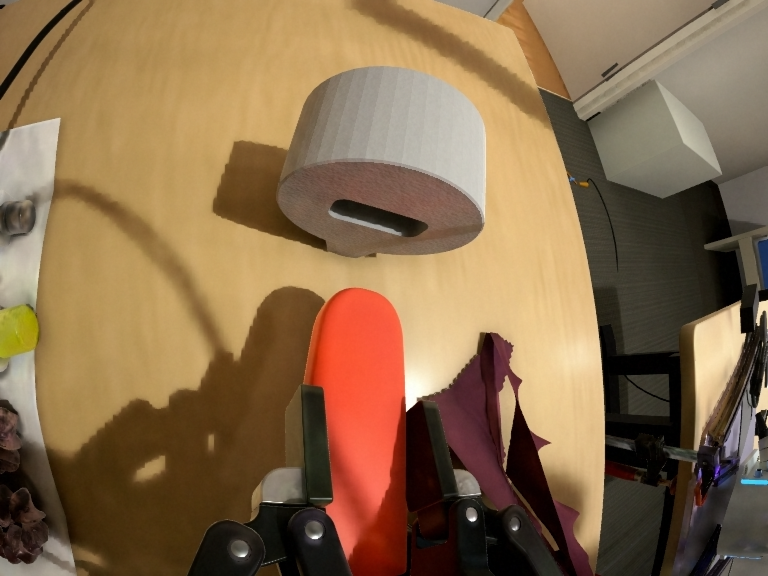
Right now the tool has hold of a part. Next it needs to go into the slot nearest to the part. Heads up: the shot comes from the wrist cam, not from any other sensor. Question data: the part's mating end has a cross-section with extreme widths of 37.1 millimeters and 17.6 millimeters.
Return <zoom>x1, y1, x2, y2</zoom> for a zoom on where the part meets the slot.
<zoom>170, 106, 640, 576</zoom>
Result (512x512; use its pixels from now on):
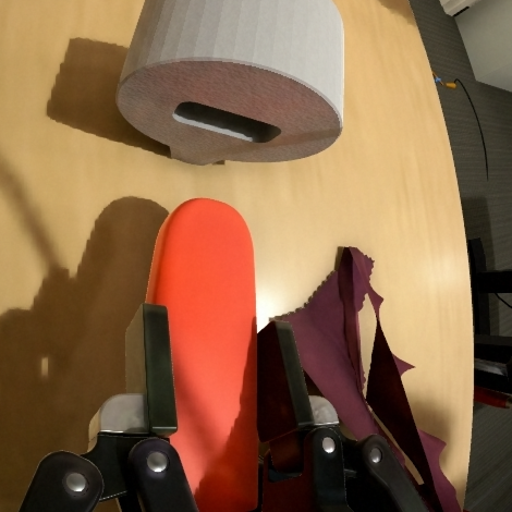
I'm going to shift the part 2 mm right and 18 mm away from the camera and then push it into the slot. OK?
No. That move goes the wrong way. Swing the part's tail end 5° left and 13° away from the camera, pivoting on its leading end. Roll it 6° counterclockwise, as seen from its tail end. Move the part 2 mm right and 18 mm toward the camera. Then push it straight in.
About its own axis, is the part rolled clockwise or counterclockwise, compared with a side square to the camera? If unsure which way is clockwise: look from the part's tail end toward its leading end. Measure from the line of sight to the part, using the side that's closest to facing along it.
Clockwise
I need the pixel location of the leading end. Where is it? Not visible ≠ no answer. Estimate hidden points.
(207, 205)
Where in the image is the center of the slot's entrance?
(227, 123)
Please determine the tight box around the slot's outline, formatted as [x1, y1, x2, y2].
[172, 102, 281, 142]
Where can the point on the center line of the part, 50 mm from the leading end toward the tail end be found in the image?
(200, 339)
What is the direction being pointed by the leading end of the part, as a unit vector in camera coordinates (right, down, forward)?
[0.03, -0.89, 0.45]
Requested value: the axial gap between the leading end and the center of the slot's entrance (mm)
27 mm
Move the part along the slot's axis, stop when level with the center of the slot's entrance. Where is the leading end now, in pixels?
(218, 140)
